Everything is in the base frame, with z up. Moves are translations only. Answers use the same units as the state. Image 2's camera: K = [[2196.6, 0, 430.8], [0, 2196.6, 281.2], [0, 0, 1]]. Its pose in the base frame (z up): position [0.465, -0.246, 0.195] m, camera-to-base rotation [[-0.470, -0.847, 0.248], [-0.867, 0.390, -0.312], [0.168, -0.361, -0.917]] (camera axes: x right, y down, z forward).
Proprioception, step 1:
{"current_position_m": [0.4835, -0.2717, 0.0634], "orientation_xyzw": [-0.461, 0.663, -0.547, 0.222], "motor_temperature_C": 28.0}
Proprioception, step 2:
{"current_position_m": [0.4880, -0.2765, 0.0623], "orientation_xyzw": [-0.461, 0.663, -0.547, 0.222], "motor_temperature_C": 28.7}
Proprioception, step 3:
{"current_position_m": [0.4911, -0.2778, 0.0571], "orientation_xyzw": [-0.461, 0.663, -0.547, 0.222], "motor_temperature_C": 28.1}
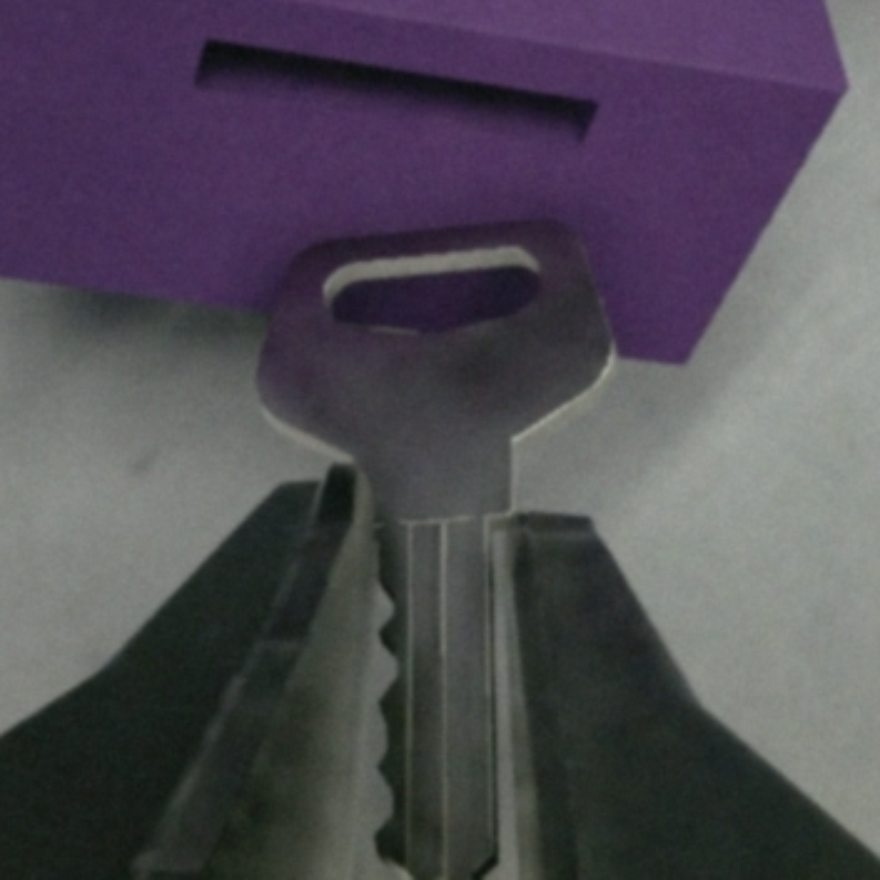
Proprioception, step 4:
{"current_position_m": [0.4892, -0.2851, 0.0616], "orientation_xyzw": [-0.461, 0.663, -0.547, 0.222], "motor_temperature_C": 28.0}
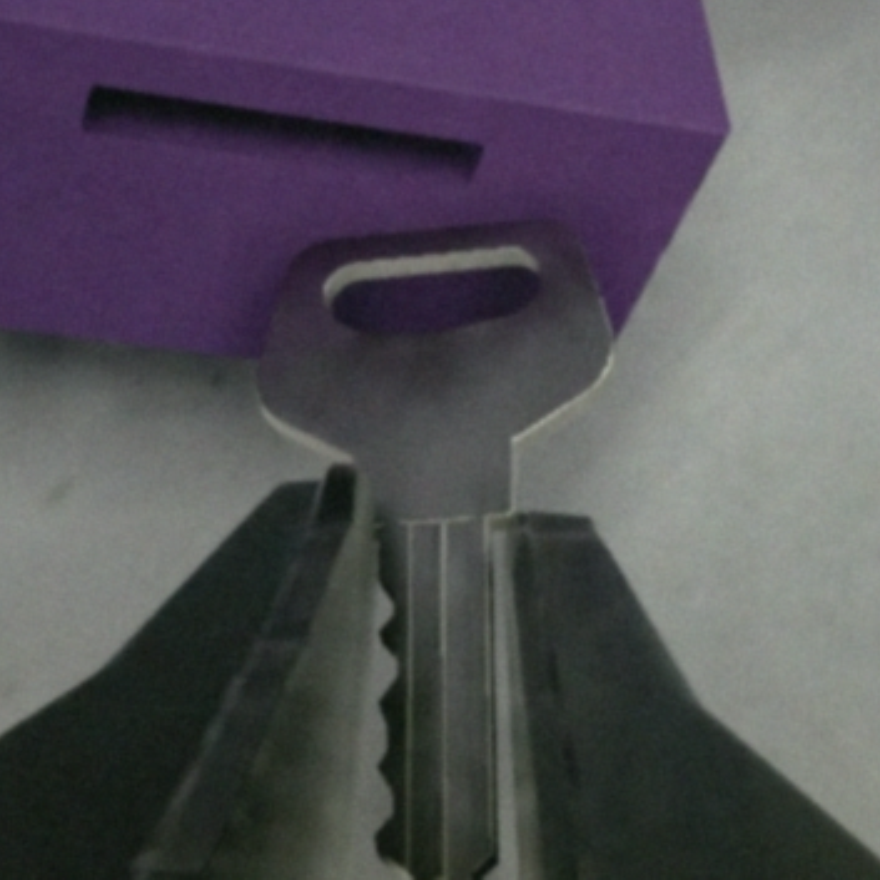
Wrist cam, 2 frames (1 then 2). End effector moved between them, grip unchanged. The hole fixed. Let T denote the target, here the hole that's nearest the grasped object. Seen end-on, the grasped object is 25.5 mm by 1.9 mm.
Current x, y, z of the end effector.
[0.4892, -0.2851, 0.0616]
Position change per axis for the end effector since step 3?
[-0.0019, -0.0073, 0.0045]
